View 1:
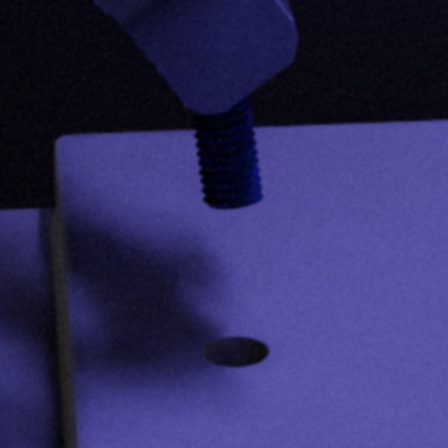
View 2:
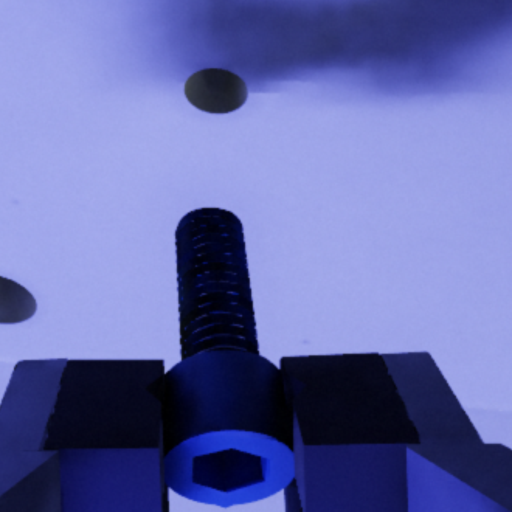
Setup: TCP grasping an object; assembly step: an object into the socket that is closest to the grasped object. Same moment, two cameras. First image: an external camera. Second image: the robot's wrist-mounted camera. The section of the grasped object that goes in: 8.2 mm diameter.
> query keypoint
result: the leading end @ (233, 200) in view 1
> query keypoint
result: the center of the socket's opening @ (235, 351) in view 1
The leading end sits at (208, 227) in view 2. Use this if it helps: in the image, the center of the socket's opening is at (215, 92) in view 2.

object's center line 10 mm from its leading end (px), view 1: (224, 130)
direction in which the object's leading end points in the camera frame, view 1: [0.11, 0.93, 0.34]
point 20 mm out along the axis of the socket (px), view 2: (205, 209)
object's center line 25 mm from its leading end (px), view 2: (224, 437)
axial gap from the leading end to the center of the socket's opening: 22.6 mm
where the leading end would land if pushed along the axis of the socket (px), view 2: (220, 92)
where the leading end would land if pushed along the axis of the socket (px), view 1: (235, 349)
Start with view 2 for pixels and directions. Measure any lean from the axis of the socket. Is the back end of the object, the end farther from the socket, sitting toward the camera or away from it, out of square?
Toward the camera
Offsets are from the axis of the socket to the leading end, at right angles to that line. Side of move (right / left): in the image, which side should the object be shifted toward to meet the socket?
Left
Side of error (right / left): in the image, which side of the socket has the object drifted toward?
Right
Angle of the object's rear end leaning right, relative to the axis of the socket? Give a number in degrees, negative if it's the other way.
7.2
